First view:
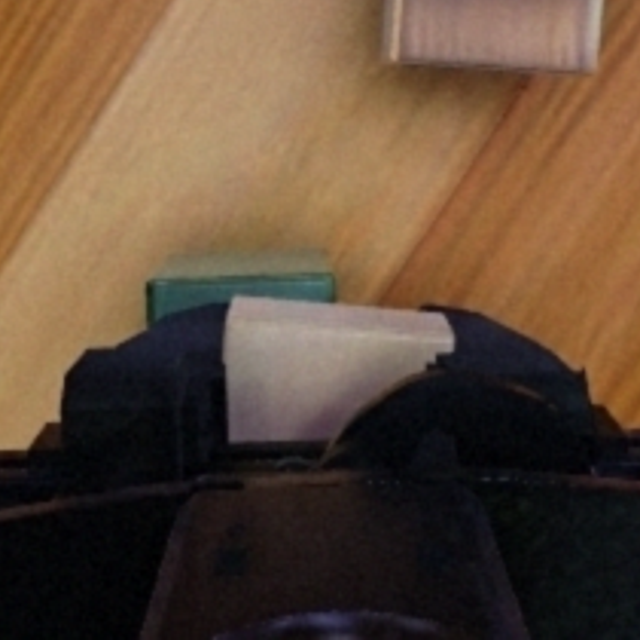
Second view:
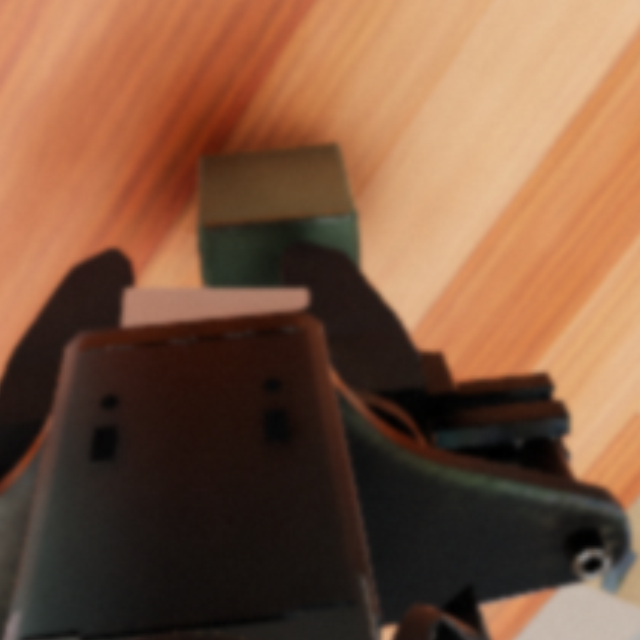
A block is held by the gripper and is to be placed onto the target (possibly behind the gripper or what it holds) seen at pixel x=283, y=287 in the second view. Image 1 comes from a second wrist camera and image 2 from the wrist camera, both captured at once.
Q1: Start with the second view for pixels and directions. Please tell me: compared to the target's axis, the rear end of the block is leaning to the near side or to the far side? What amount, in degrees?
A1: 0°
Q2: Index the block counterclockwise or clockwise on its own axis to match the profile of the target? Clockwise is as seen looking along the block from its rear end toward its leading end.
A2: Counterclockwise
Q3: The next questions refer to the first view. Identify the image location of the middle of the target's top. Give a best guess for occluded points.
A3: [243, 368]
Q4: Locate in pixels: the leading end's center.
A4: [328, 405]
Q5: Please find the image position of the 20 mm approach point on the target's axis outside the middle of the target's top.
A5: [235, 403]
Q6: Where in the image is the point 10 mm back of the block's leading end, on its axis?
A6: [329, 425]
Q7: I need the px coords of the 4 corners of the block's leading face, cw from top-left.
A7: [232, 292], [444, 312], [422, 515], [213, 498]
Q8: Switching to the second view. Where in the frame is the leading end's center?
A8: [213, 358]
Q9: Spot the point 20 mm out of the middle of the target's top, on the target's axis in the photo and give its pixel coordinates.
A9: [291, 356]
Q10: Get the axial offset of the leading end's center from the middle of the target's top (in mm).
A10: 20
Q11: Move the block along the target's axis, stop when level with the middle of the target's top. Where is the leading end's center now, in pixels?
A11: [212, 290]
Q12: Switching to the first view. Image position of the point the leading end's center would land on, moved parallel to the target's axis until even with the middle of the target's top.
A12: [326, 370]
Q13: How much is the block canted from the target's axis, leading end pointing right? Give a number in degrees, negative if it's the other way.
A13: 1
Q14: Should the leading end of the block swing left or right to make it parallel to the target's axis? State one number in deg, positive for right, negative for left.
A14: -1
